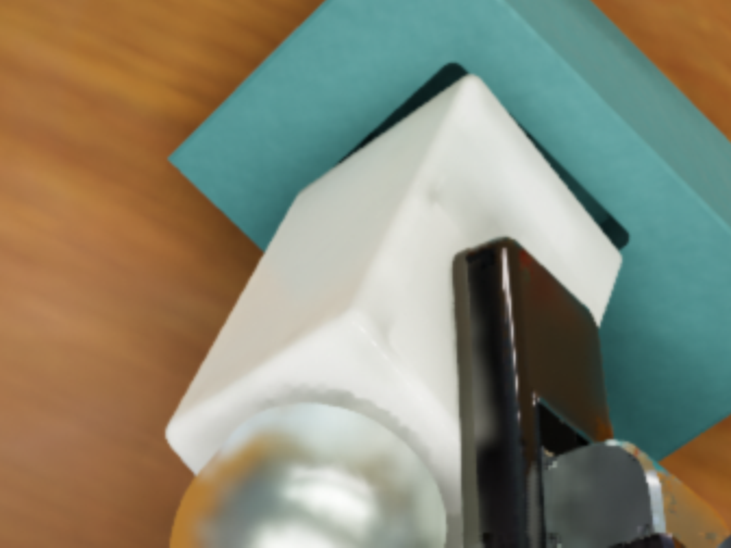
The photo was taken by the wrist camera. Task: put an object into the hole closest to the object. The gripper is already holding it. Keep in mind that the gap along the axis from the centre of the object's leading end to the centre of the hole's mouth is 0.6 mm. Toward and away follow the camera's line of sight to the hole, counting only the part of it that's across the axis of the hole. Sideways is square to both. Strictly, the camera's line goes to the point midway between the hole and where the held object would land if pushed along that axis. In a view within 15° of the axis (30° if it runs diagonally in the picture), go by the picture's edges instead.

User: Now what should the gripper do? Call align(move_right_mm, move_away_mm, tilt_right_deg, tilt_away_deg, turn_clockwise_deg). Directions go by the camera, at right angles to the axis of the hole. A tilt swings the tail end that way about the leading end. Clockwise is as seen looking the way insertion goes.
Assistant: align(-0.2, 0.1, 1, 1, -7)

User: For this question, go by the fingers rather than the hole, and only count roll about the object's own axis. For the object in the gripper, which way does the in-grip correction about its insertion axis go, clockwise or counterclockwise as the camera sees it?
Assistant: clockwise
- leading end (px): (457,224)
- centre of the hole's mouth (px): (456,222)
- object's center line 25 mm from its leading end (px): (415,315)
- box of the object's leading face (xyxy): [295, 66, 627, 368]
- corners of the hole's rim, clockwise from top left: (288,208), (453,57), (634,238), (459,373)
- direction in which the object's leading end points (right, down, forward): [0.23, -0.31, 0.92]
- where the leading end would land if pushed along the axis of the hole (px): (457,222)
